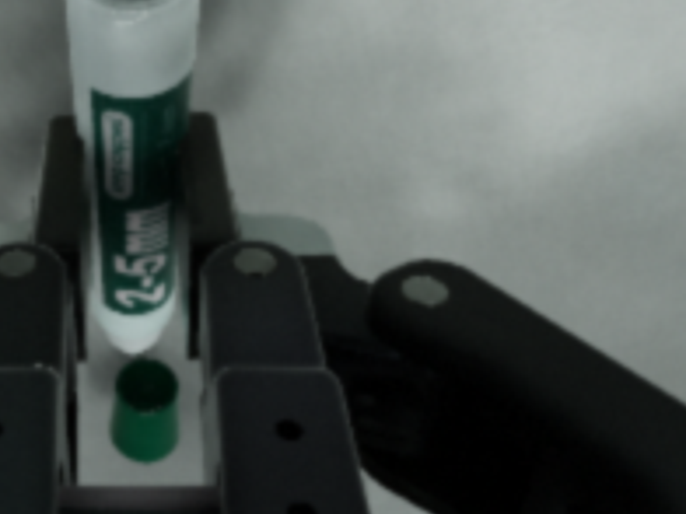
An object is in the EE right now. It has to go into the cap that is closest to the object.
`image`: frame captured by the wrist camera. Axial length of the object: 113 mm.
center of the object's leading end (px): x=136, y=348
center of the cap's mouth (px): x=146, y=385
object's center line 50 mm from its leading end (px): x=137, y=229
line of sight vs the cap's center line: 30°
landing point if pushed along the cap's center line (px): x=135, y=385
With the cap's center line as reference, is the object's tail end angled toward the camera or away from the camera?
toward
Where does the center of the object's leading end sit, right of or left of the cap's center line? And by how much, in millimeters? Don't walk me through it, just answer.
left, 2.7 mm
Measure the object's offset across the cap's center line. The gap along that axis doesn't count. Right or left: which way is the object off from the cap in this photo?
It's off to the left.
